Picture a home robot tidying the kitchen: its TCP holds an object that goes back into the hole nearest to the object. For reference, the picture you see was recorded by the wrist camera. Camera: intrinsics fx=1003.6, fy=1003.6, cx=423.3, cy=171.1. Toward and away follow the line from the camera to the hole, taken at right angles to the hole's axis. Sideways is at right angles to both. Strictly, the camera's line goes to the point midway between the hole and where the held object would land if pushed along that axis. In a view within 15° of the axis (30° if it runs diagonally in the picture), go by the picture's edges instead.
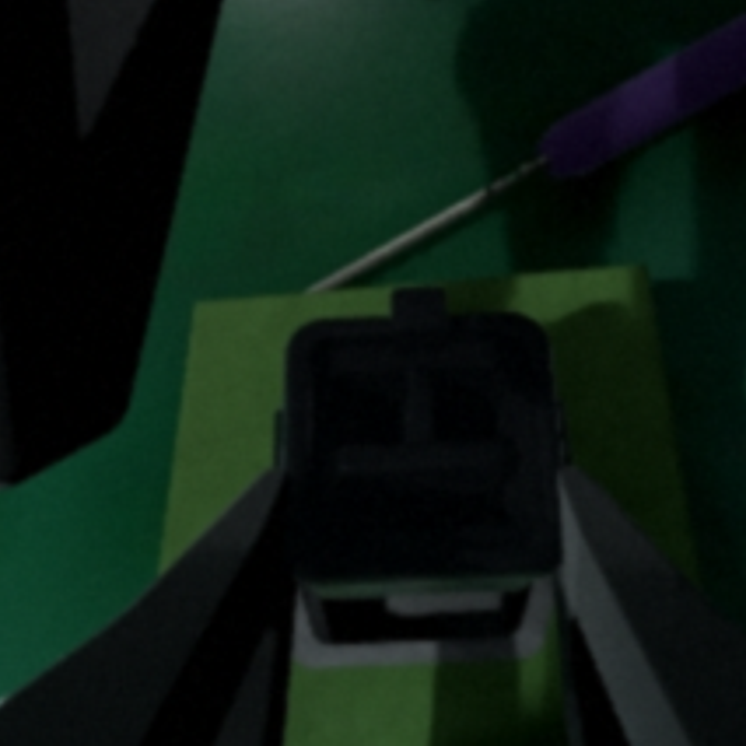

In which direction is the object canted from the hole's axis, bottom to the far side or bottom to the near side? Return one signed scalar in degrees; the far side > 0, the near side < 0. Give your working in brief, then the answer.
Bottom at (418, 486)
20 mm back along its center line: (422, 444)
If it were straight, that would be at (392, 426)
The difference has a component of 28.0 px to the near side
At about 8.5 px/mm, that's 28.0 / 8.5 = 3.3 mm
Its upper end leans asin(3.3 / 20) = 9° that way, so its bottom points to the far side
Answer: 9
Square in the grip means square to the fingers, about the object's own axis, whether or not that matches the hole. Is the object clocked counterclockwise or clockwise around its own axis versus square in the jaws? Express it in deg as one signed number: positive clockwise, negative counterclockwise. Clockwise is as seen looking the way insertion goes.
-2
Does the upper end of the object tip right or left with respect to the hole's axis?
right
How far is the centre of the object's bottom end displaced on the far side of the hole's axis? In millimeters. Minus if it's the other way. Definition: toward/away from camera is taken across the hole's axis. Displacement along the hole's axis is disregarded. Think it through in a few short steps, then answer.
Bottom at (418, 486), hole at (415, 535)
Gap along the axis ≈ 22.0 mm
Pushed straight in, it lands at (439, 536)
Its miss has a component of 13.0 px to the near side
Scale that way ≈ 6.89 px/mm
Offset = 13.0 / 6.89 = 1.9 mm
Answer: -1.9
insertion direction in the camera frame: [0.14, 0.58, 0.80]
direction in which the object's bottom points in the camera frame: [-0.03, 0.50, 0.86]
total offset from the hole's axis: 3.7 mm
